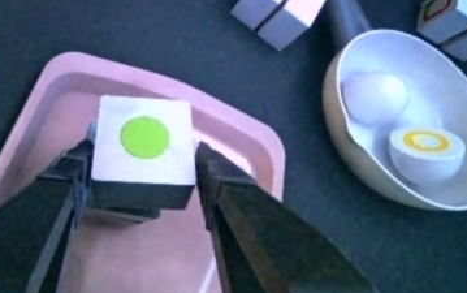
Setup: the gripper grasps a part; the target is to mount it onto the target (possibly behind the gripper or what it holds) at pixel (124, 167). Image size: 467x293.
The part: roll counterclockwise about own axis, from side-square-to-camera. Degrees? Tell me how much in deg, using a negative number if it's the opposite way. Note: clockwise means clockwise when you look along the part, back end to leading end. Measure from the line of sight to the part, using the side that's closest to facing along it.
6.8
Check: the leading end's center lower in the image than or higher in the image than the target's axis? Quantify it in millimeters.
Lower, 0.8 mm
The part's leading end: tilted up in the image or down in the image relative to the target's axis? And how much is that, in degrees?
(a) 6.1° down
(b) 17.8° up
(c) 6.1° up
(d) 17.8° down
d
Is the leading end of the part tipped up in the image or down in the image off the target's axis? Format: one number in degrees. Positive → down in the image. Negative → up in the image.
17.8
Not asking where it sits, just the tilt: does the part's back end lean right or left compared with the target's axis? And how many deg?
Left, 8.6°
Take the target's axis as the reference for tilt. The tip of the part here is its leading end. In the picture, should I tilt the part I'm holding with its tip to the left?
Yes
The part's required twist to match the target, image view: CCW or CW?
CW
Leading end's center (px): [140, 165]
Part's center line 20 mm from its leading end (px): [144, 138]
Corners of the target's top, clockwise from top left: [91, 118], [170, 135], [160, 220], [72, 204]
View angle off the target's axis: 15.6°
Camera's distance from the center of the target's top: 17.9 cm
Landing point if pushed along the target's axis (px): [134, 170]
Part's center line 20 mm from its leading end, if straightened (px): [153, 154]
